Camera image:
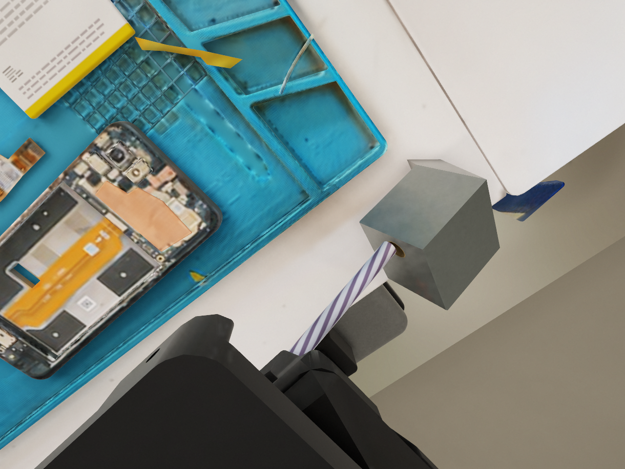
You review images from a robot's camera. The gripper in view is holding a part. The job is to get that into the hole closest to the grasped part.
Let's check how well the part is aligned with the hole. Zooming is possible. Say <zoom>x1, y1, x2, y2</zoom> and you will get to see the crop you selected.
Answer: <zoom>340, 200, 440, 300</zoom>
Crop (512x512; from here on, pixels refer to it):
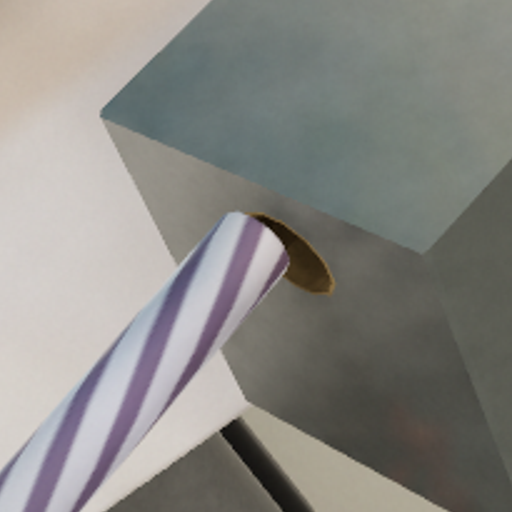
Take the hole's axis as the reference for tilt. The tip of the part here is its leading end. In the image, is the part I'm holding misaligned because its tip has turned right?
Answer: No
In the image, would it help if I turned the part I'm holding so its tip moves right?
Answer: Yes
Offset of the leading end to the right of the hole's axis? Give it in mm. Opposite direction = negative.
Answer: -2.9
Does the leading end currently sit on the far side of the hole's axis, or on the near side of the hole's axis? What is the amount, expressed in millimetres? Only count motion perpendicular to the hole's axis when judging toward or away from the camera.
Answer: 3.3 mm to the near side
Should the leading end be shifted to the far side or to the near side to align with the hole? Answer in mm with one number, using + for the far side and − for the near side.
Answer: 3.3
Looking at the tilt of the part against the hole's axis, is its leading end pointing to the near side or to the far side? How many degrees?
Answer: 3° to the far side
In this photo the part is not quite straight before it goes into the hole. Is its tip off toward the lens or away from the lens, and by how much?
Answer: Away from the lens, 3°
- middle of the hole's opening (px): [288, 254]
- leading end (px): [257, 239]
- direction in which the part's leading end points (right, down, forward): [0.66, -0.68, 0.31]
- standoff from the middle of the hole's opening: 2.2 mm
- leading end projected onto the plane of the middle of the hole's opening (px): [273, 222]
